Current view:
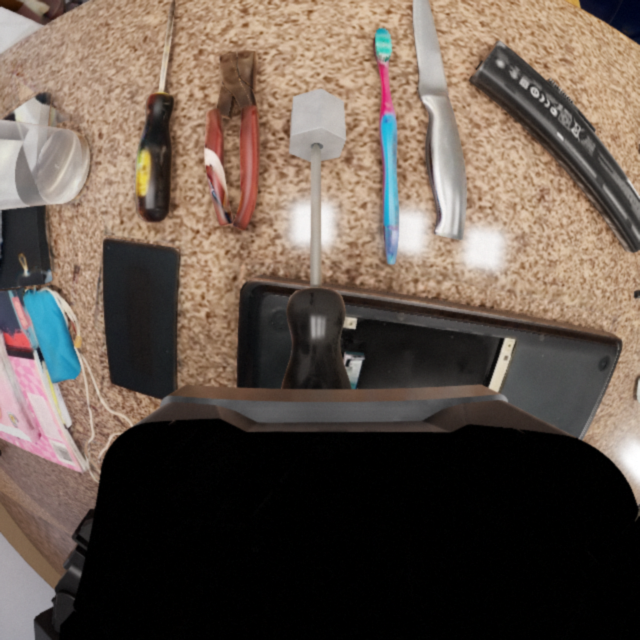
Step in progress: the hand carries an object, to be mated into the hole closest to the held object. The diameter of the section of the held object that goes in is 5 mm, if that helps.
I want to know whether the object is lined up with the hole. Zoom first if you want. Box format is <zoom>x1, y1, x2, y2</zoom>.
<zoom>270, 100, 370, 200</zoom>
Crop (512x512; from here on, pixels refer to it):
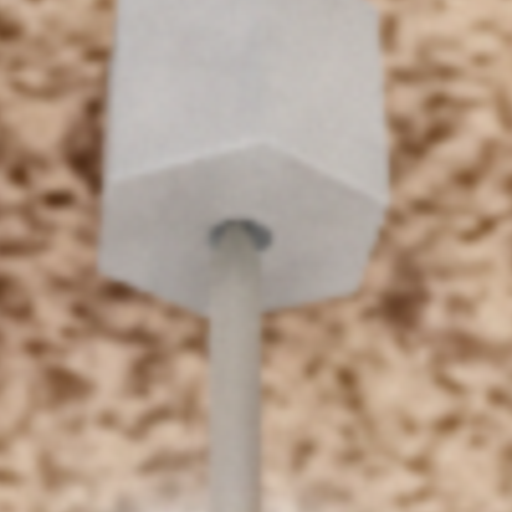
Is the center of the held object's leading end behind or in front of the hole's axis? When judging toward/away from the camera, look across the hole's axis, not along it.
In front
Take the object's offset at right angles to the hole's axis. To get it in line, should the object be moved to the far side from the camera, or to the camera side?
To the far side from the camera, 3 mm.
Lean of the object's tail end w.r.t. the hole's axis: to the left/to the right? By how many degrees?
0.0 degrees
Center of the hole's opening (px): [239, 238]
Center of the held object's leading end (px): [235, 223]
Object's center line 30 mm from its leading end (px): [236, 476]
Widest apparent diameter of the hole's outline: 66 px
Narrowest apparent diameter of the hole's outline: 38 px
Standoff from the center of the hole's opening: 1 mm
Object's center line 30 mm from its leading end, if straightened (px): [236, 472]
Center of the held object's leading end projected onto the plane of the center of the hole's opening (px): [235, 218]
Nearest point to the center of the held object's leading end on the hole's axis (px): [239, 243]
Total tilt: 1.5 degrees
